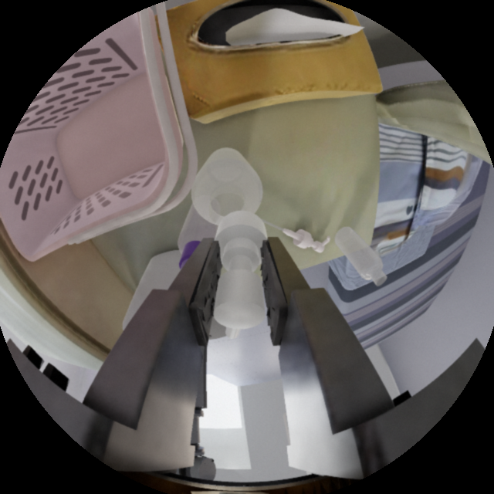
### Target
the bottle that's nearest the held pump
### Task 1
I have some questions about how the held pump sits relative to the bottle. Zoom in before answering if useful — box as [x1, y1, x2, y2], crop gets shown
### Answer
[130, 120, 340, 330]
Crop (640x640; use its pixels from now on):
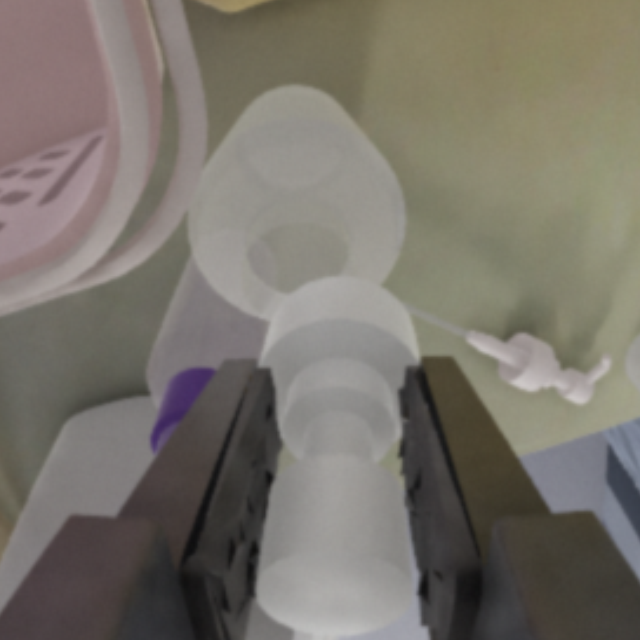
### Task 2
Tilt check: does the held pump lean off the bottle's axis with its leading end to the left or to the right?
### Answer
right
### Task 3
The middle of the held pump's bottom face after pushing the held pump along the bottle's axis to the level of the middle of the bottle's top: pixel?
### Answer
[334, 300]
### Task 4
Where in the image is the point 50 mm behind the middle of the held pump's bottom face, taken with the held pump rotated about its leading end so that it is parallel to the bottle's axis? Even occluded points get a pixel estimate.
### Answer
[386, 598]
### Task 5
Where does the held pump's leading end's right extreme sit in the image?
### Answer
[415, 338]
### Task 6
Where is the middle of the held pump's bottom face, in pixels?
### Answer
[341, 342]
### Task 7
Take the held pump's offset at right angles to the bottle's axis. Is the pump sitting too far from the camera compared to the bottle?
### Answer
Yes
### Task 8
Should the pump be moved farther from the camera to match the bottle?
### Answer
No
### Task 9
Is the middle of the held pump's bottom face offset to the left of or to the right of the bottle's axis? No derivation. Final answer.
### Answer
right
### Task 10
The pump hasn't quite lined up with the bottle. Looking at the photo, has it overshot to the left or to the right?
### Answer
It has overshot to the right.
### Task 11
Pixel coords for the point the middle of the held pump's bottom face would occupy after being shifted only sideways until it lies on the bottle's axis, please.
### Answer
[299, 283]
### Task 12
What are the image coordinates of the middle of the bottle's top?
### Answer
[297, 247]
